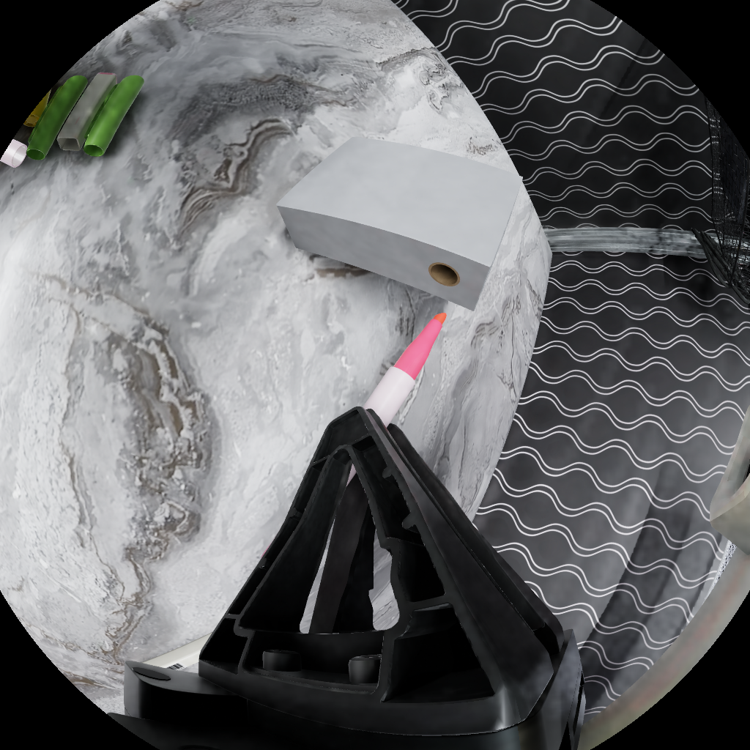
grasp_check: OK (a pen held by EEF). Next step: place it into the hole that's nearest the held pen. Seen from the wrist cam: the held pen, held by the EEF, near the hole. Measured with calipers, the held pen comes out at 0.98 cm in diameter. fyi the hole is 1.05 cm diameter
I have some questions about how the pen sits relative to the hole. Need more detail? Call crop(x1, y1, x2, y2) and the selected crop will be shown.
crop(340, 210, 550, 420)
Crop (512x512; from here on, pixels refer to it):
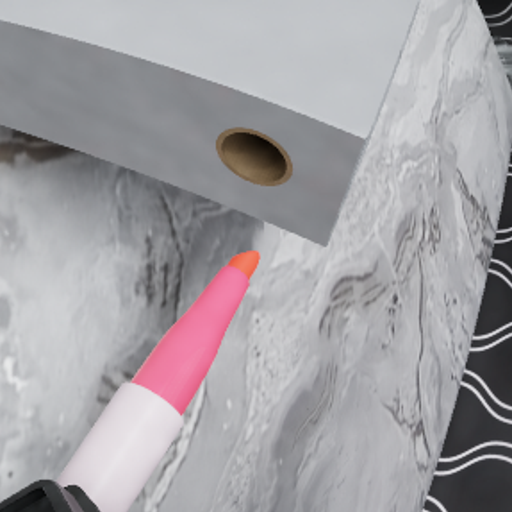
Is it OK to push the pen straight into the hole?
Not yet. Swing the pen's back end 6° to the right, pivoting on its leading end. Move the pen 6 mm to the left and 3 mm nearer to the camera. Then guide it straight in.
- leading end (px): [250, 251]
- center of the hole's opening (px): [253, 157]
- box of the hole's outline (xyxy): [221, 132, 286, 181]
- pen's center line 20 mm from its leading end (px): [180, 360]
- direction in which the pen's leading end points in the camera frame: [0.55, -0.80, 0.22]
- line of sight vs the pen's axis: 60°
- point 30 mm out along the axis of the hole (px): [170, 320]
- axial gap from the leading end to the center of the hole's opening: 13 mm
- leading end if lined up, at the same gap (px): [220, 222]
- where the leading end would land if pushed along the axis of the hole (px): [281, 186]
